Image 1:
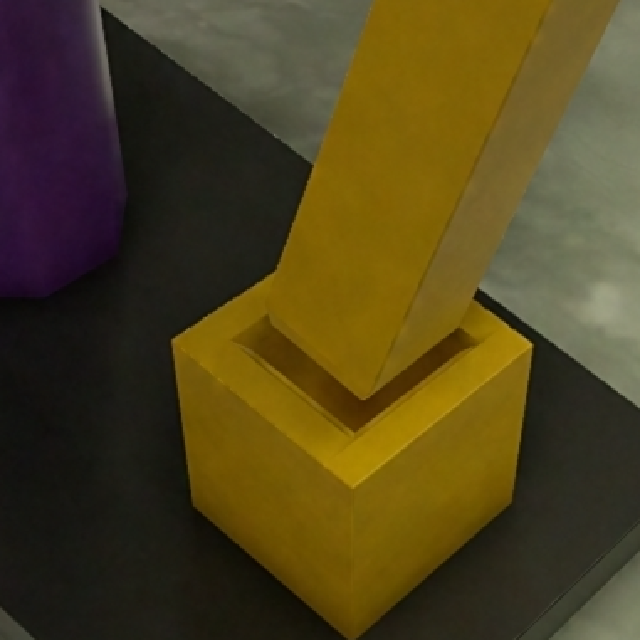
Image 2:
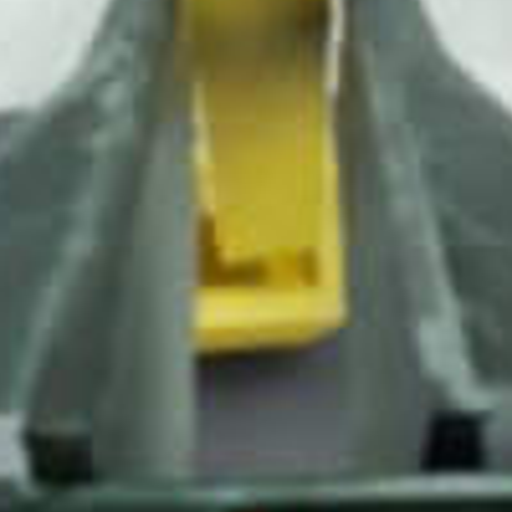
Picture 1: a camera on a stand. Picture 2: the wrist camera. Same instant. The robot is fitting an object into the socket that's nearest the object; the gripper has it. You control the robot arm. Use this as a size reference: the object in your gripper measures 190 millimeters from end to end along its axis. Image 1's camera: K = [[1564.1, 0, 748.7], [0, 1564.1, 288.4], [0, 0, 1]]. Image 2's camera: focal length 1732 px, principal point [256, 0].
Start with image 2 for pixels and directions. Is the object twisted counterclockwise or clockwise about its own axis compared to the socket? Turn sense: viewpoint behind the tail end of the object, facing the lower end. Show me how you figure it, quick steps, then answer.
Across its lower end, its midline runs from [217, 222] to [311, 204]
Matched to the socket, that would run from [217, 218] to [312, 207]
So it's rolled about 5° counterclockwise
=> Counterclockwise
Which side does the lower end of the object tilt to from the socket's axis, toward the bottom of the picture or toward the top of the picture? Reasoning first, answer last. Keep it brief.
Lower end at [265, 213]
50 mm back along its center line: [254, 58]
If it were straight, that would be at [344, 129]
The difference has a component of 71.2 px toward the top of the picture
At about 8.89 px/mm, that's 71.2 / 8.89 = 8.0 mm
Its tail end leans asin(8.0 / 50) = 9° that way, so its lower end points toward the bottom of the picture
=> Down
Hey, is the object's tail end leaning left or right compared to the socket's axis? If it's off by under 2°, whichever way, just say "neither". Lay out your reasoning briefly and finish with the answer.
Lower end at [265, 213]
50 mm back along its center line: [254, 58]
If it were straight, that would be at [344, 129]
The difference has a component of 86.8 px left
At about 9.01 px/mm, that's 86.8 / 9.01 = 9.6 mm
Its tail end leans asin(9.6 / 50) = 11° that way, so its lower end points right
=> Left
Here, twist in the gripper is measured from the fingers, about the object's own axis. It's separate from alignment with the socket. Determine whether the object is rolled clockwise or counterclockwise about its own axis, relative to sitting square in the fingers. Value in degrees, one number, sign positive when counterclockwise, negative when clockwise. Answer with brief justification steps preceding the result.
Across its lower end, its midline runs from [217, 222] to [311, 204]
Square in the fingers, that would run from [217, 214] to [312, 211]
So it's rolled about 10° counterclockwise
=> +10
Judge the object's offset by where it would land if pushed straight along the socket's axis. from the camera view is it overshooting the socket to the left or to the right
to the right
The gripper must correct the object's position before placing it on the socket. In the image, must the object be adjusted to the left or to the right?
To the left
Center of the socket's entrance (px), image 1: [357, 341]
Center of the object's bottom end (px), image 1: [356, 333]
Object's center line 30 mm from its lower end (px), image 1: [445, 126]
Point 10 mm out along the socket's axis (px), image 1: [357, 277]
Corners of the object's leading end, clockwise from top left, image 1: [263, 323], [350, 264], [444, 342], [362, 407]
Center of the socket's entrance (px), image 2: [249, 230]
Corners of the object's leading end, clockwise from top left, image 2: [209, 178], [302, 160], [322, 248], [226, 267]
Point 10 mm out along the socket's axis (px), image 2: [262, 217]
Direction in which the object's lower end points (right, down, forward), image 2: [0.03, 0.45, 0.89]
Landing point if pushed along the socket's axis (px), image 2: [260, 218]
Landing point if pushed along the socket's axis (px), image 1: [356, 358]
